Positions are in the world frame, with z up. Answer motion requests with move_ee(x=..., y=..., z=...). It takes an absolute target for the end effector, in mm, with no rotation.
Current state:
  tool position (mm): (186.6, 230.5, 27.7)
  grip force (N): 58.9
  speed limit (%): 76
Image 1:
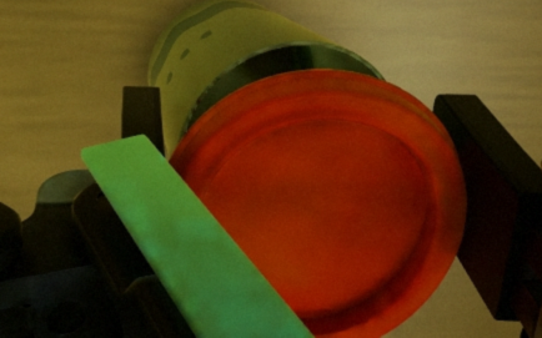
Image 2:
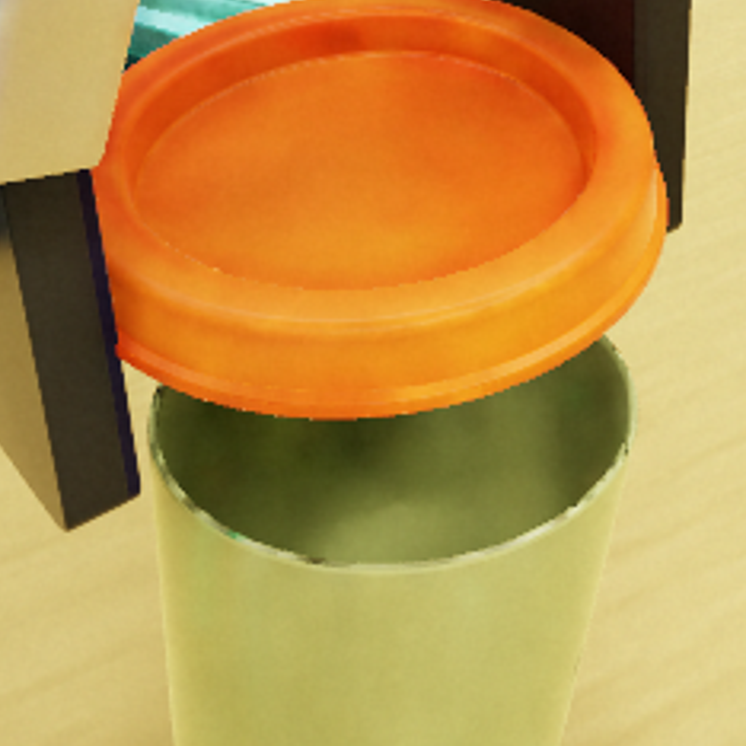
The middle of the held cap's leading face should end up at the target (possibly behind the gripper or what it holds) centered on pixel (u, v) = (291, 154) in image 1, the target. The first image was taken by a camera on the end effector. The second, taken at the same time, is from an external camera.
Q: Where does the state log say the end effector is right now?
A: (186.6, 230.5, 27.7)
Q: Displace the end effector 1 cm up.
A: move_ee(x=186.6, y=230.5, z=37.7)
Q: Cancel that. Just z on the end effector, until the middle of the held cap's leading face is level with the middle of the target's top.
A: move_ee(x=186.6, y=230.5, z=6.2)
